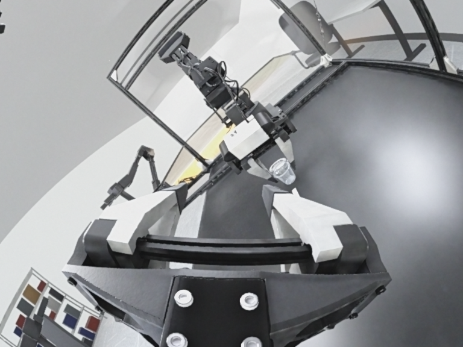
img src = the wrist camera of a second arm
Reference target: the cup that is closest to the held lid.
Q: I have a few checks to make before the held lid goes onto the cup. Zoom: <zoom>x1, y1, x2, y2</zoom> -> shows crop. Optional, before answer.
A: <zoom>230, 130, 330, 230</zoom>
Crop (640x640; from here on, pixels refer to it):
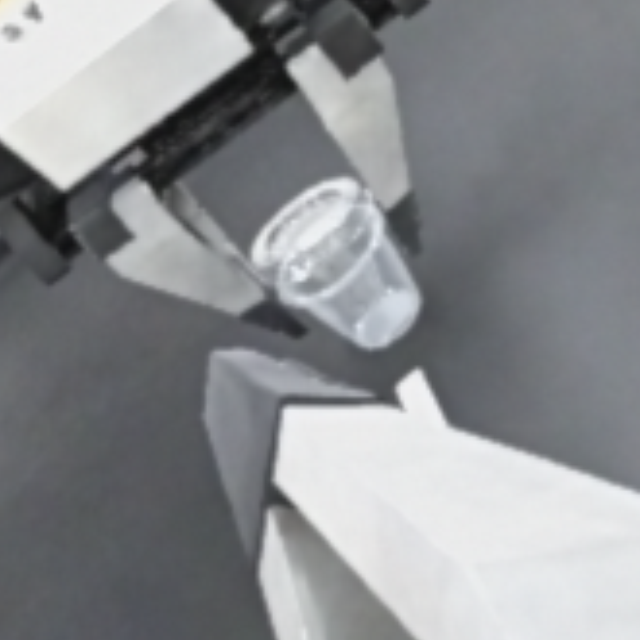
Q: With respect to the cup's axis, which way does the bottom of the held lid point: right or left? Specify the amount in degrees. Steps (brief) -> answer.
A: Bottom at (316, 237)
10 mm back along its center line: (298, 215)
If it were straight, that would be at (297, 218)
The difference has a component of 2.7 px right
At about 3.02 px/mm, that's 2.7 / 3.02 = 0.9 mm
Its top leans asin(0.9 / 10) = 5° that way, so its bottom points left
Final answer: 5° left
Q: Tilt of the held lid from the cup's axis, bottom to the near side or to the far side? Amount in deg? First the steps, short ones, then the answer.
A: If it were straight, the held lid would be seen about 61° from end-on
It's seen about 69° from end-on
Its top leans 69 - 61 = 8° to the far side, so its bottom points to the near side
Final answer: 8° to the near side
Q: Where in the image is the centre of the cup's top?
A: (327, 252)
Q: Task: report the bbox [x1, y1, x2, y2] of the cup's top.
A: [276, 202, 381, 303]
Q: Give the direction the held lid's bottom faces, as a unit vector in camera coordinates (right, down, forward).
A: [0.64, 0.73, 0.24]
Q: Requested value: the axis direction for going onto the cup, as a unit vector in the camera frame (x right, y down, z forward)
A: [0.70, 0.62, 0.34]
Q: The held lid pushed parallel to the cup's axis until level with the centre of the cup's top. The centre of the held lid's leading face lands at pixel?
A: (324, 245)
